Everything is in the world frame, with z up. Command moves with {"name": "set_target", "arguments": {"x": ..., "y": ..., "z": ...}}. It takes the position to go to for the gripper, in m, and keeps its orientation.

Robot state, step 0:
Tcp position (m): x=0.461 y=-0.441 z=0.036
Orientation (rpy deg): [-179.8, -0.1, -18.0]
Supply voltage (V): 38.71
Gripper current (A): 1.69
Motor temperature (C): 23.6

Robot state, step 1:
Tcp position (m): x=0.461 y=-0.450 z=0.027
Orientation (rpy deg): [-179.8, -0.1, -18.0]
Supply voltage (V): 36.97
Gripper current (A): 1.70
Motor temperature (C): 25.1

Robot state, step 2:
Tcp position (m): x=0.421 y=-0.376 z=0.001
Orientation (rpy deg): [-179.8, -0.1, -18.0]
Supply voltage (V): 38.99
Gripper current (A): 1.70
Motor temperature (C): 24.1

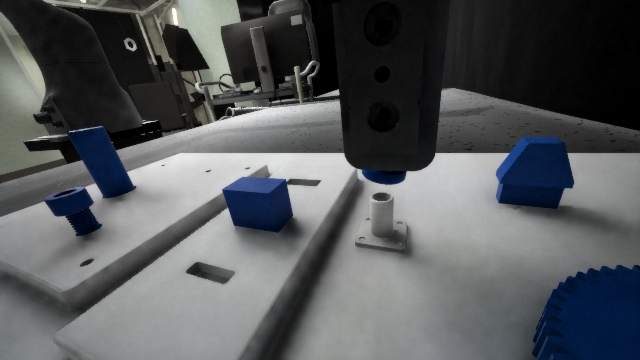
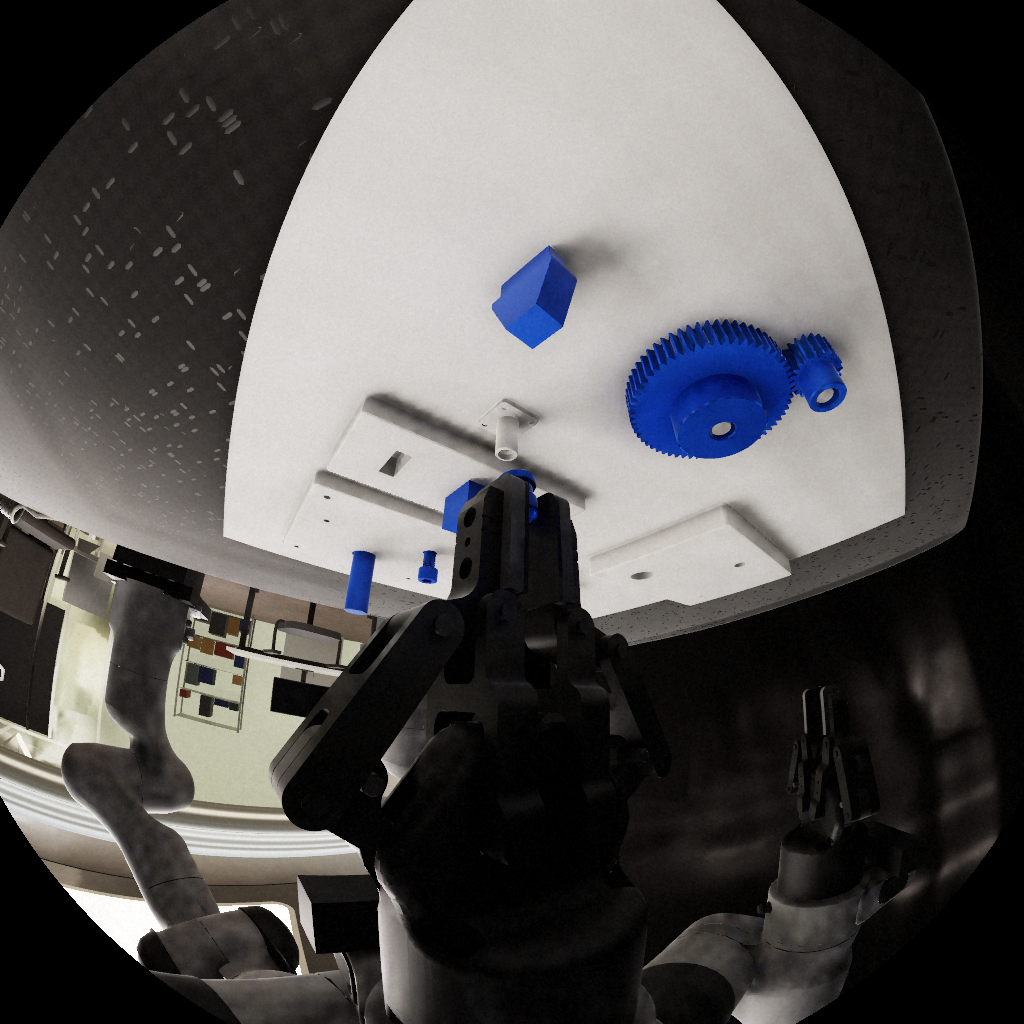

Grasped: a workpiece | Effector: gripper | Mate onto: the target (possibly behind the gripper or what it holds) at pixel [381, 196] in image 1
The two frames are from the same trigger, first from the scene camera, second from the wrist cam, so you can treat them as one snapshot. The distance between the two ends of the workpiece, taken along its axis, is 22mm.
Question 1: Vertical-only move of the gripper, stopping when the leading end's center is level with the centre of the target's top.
{"name": "set_target", "arguments": {"x": 0.421, "y": -0.376, "z": -0.009}}
